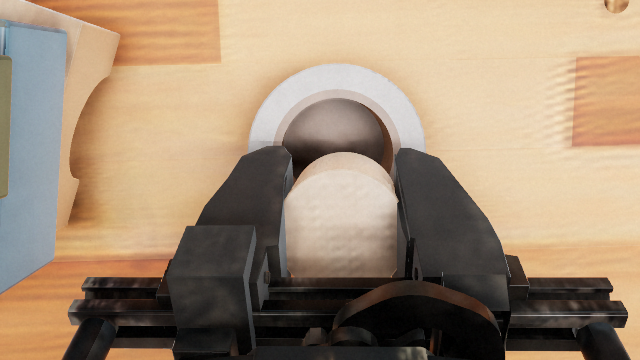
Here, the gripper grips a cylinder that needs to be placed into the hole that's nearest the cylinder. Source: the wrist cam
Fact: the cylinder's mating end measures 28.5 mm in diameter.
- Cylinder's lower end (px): (344, 204)
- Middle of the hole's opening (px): (337, 154)
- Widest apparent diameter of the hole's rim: 112 px
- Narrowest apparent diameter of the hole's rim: 111 px
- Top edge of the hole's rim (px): (337, 97)
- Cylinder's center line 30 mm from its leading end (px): (340, 232)
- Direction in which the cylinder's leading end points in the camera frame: [0.07, -0.16, 0.99]
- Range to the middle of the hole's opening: 15.1 cm

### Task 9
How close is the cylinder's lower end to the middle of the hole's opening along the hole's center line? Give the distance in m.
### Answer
Can't tell exactly when looking along the axis: probably 0.0000 to 0.0150 m. A side view would help.
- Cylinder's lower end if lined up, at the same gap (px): (337, 156)
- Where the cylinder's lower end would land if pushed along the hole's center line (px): (343, 202)

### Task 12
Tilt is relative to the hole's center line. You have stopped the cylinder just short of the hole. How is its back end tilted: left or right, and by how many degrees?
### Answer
Left, 5.2°

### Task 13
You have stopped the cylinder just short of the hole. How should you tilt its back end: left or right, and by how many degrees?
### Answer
Right, 5.2°

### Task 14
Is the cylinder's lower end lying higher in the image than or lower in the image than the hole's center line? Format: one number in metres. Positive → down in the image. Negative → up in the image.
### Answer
0.0129

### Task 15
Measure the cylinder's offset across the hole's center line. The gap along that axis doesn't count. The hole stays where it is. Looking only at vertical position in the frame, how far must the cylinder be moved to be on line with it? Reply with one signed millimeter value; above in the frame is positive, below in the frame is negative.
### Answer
+12.9 mm

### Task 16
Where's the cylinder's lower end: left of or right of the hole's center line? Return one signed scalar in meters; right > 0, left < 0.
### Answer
0.0018
